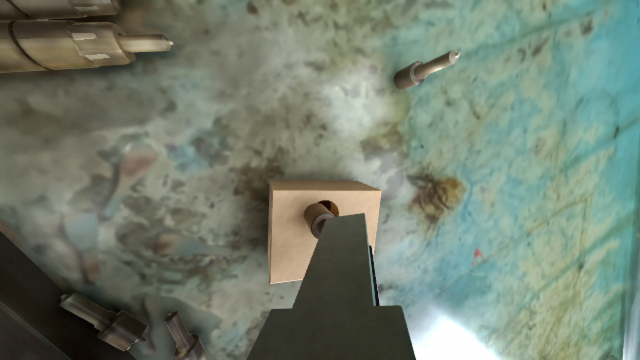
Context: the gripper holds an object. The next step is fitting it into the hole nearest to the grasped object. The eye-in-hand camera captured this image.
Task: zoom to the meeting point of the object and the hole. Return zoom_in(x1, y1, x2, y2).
zoom_in(260, 150, 360, 250)
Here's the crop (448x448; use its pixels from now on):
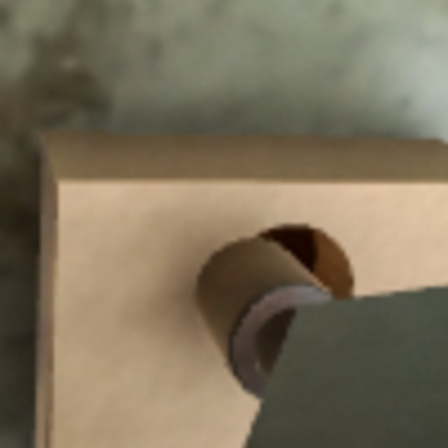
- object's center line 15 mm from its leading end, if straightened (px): (283, 337)
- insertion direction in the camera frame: [-0.28, -0.18, 0.94]
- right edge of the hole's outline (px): (354, 285)
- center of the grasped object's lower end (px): (247, 290)
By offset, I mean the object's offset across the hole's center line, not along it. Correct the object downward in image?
Yes
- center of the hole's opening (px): (287, 293)
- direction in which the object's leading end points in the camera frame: [-0.29, -0.17, 0.94]
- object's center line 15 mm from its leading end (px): (284, 336)
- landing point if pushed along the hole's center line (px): (247, 289)
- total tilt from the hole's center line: 1°
